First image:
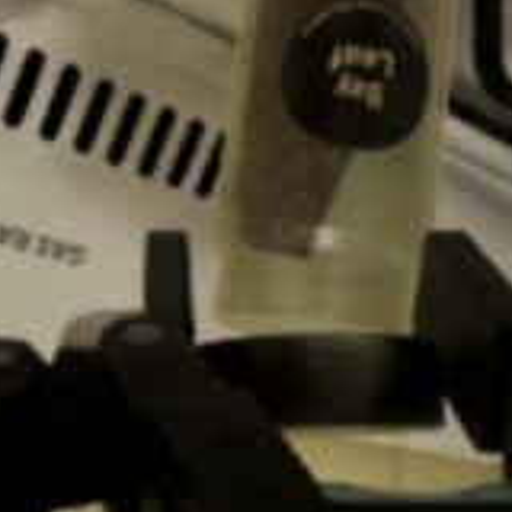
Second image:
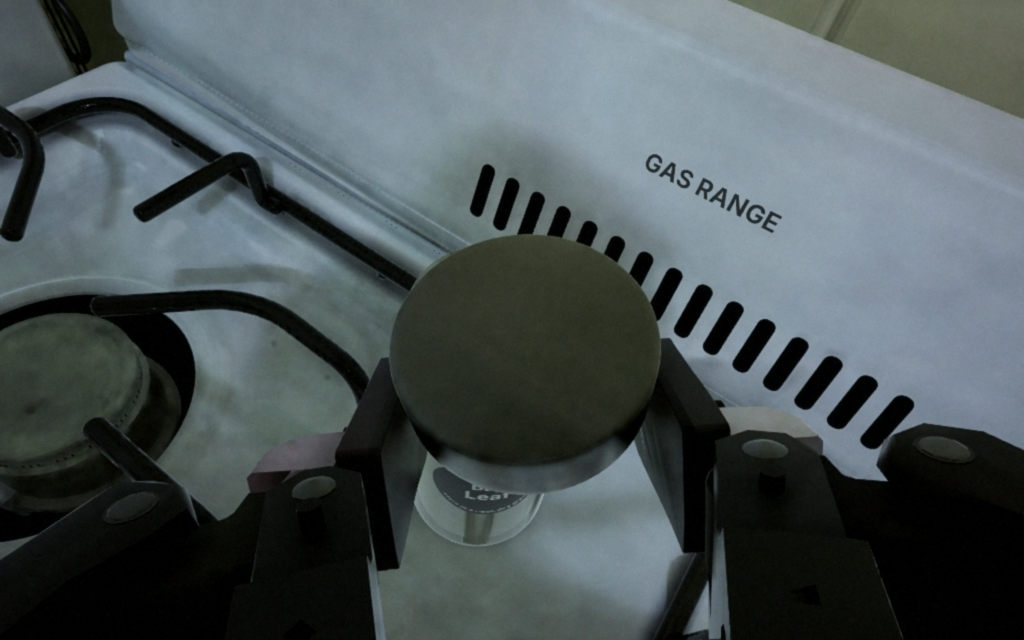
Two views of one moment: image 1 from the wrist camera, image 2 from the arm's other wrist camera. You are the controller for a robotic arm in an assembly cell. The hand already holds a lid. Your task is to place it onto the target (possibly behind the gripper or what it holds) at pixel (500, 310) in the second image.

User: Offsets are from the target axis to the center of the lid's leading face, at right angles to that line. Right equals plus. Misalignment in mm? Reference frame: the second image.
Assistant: 7 mm

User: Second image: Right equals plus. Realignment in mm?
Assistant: -7 mm

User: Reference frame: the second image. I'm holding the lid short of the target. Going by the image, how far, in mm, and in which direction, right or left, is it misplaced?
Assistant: 7 mm, right

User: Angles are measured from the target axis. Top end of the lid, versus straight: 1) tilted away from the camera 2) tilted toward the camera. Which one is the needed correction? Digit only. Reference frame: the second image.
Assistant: 1

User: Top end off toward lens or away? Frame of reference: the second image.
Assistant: toward

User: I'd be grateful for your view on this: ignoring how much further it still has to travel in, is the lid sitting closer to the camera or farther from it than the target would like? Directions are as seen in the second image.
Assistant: closer

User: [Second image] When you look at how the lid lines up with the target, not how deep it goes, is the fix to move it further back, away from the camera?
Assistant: Yes

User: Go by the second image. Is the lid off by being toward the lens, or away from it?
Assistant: Toward the lens, 18 mm.

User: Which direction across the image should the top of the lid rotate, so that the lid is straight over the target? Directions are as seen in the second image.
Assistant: Right

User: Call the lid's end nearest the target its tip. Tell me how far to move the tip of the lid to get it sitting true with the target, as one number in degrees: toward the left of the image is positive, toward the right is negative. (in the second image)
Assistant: 9°
